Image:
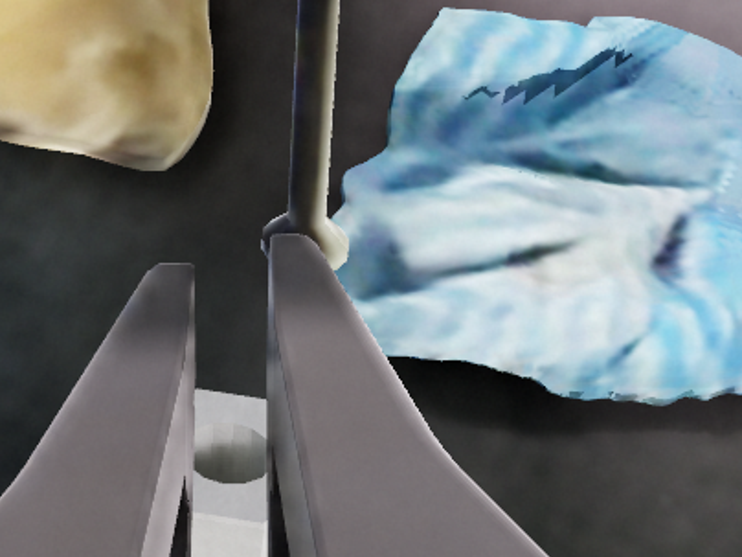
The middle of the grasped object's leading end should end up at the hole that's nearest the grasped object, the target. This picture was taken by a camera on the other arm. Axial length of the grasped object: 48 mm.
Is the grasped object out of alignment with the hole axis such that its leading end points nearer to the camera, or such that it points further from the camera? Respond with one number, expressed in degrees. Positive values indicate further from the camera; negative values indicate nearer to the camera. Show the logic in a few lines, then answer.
Leading end at [304, 251]
20 mm back along its center line: [322, 68]
If it were straight, that would be at [324, 66]
The difference has a component of 1.9 px nearer to the camera
At about 6.14 px/mm, that's 1.9 / 6.14 = 0.3 mm
Its rear end leans asin(0.3 / 20) = 1° that way, so its leading end points further from the camera
Answer: 1
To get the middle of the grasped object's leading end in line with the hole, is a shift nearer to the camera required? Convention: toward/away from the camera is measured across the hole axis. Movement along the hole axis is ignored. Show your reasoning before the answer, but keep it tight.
Leading end at [304, 251], hole at [228, 452]
Gap along the axis ≈ 28.2 mm
Pushed straight in, it lands at [279, 473]
Its miss has a component of 14.8 px nearer to the camera
Scale that way ≈ 7.53 px/mm
Offset = 14.8 / 7.53 = 2.0 mm
Answer: No
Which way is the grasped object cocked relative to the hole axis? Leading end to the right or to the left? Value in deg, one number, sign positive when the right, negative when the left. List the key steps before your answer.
Leading end at [304, 251]
20 mm back along its center line: [322, 68]
If it were straight, that would be at [324, 66]
The difference has a component of 1.8 px to the left
At about 11.68 px/mm, that's 1.8 / 11.68 = 0.2 mm
Its rear end leans asin(0.2 / 20) = 1° that way, so its leading end points to the right
Answer: 1
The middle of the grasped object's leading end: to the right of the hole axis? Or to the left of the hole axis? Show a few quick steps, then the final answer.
Leading end at [304, 251], hole at [228, 452]
Gap along the axis ≈ 28.2 mm
Pushed straight in, it lands at [279, 473]
Its miss has a component of 53.2 px to the right
Scale that way ≈ 9.87 px/mm
Offset = 53.2 / 9.87 = 5.4 mm
Answer: Right
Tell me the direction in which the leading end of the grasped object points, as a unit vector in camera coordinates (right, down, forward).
[-0.06, 0.88, 0.48]
